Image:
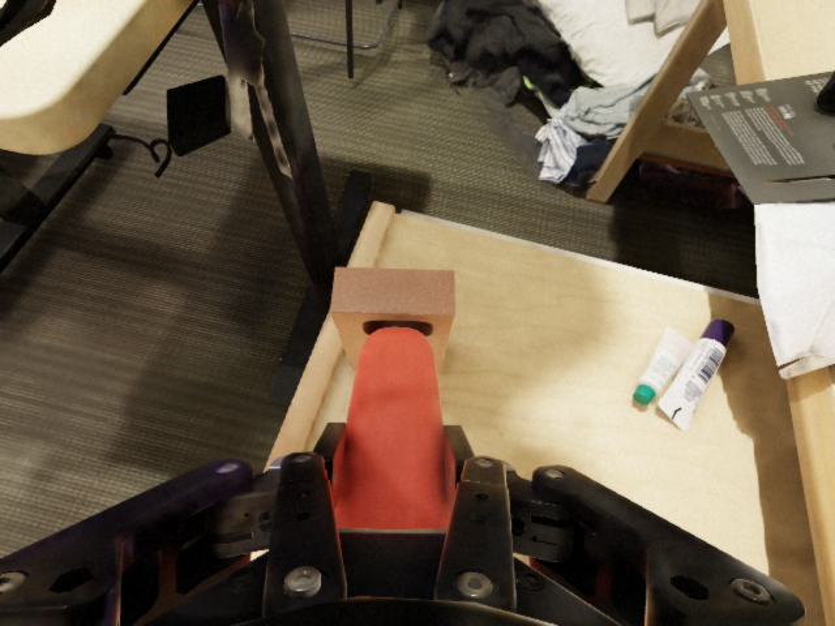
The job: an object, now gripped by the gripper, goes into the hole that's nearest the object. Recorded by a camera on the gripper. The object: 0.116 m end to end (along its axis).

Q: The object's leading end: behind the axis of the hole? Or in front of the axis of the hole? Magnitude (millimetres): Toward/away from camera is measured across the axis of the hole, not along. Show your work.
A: Leading end at x=397, y=333, hole at x=398, y=329
Gap along the axis ≈ 6.4 mm
Pushed straight in, it lands at x=398, y=321
Its miss has a component of 7.7 px toward the viewer
Scale that way ≈ 0.81 px/mm
Offset = 7.7 / 0.81 = 9.5 mm
Answer: in front, 9.5 mm
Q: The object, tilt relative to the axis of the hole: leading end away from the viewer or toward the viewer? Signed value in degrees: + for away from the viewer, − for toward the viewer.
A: 13
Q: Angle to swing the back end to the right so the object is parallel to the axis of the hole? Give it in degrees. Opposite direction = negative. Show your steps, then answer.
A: Leading end at x=397, y=333
50 mm back along its center line: x=394, y=436
If it were straight, that would be at x=393, y=443
The difference has a component of 0.9 px to the right
At about 2.43 px/mm, that's 0.9 / 2.43 = 0.4 mm
Its back end leans asin(0.4 / 50) = 0° that way
Answer: 0
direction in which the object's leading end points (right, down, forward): [0.00, -0.79, 0.61]
